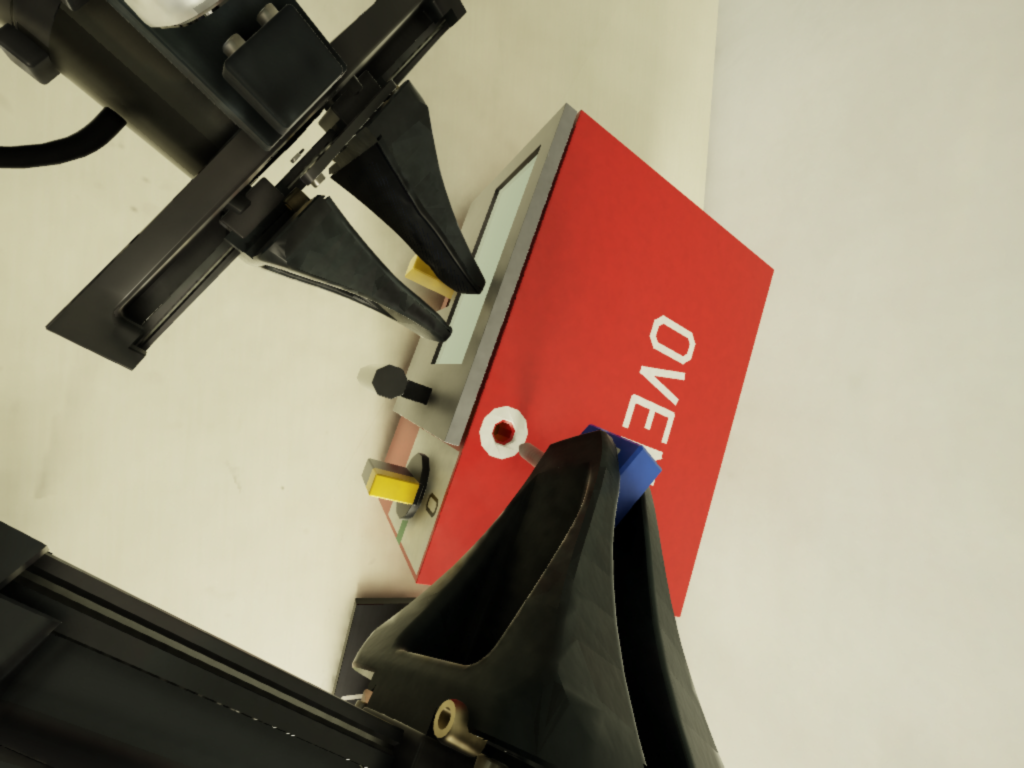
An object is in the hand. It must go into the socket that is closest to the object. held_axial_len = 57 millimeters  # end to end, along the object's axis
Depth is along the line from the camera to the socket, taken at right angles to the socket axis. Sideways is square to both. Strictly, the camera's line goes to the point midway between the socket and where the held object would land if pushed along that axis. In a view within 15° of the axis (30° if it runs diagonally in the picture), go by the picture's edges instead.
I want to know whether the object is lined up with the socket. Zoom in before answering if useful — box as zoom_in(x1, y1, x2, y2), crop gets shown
zoom_in(470, 400, 570, 500)
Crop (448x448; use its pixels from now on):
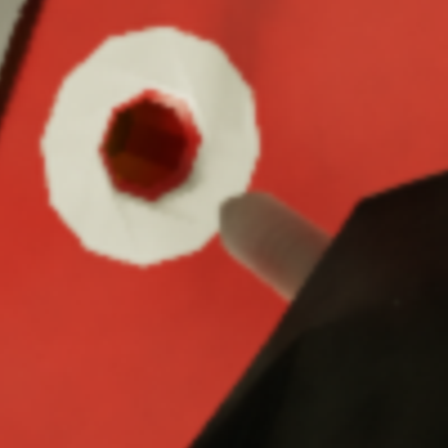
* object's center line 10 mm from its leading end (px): (277, 244)
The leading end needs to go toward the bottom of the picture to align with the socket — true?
no
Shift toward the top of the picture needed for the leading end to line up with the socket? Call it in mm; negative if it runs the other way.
2.7
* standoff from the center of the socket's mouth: 3.1 mm
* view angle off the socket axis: 27°
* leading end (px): (229, 208)
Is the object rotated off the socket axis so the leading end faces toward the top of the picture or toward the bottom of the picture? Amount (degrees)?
up, 7°
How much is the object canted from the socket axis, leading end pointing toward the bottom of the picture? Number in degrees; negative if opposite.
-7
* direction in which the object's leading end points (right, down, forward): [-0.37, -0.14, 0.92]
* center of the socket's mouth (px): (154, 145)
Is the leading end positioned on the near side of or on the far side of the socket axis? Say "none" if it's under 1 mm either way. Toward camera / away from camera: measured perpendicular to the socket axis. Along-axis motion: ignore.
far side
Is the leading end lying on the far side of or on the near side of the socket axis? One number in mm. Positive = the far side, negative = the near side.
7.3
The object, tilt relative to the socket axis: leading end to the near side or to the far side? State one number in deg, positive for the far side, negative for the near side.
2
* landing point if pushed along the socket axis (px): (212, 202)
